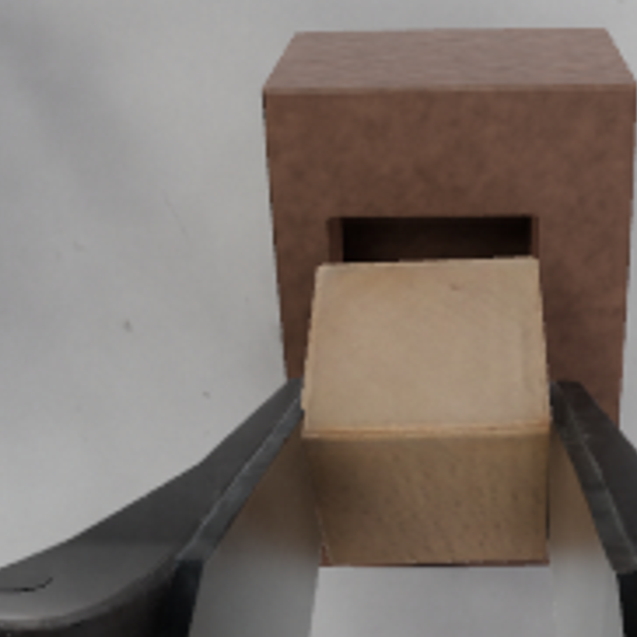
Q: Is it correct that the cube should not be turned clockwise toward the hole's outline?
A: No

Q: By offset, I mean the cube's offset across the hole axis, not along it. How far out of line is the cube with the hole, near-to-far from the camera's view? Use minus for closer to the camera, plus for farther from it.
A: -2.0 mm

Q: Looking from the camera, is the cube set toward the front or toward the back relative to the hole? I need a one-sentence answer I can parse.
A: It is set toward the front.

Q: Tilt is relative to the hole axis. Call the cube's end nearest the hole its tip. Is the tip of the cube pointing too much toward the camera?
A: Yes

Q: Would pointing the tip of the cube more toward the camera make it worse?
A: Yes
